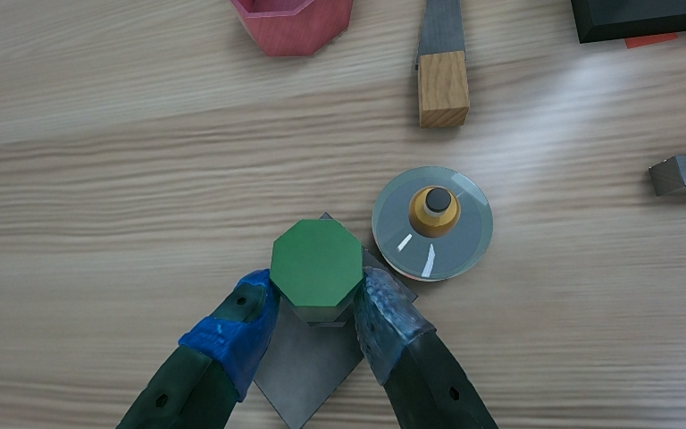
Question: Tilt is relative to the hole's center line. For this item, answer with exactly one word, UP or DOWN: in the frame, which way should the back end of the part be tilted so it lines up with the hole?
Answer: DOWN
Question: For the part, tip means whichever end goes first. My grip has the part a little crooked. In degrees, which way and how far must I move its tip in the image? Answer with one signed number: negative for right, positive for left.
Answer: -14.3°
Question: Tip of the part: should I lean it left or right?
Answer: Right.
